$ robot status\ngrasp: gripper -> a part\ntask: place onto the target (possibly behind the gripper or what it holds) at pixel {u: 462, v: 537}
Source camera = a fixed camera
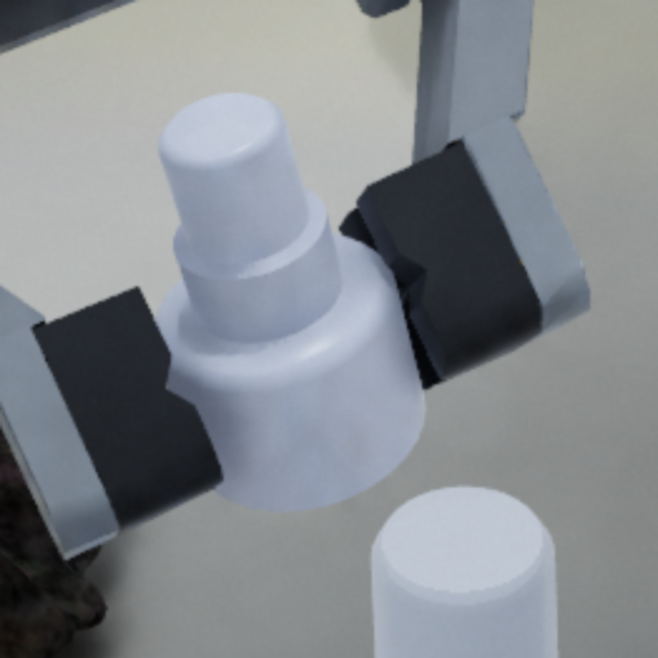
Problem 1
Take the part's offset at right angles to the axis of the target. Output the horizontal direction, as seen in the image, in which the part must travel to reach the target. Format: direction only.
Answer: right
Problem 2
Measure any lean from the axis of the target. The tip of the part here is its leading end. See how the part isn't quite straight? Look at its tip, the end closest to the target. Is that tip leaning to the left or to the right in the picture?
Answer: Right
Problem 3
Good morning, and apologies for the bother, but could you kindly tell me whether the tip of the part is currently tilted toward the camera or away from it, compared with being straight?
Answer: Away
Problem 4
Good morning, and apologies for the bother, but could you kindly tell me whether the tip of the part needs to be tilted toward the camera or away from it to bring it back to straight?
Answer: Toward
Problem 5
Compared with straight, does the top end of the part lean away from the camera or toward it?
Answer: toward
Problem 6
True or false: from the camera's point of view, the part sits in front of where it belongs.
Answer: False
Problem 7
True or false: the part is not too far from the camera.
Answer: False
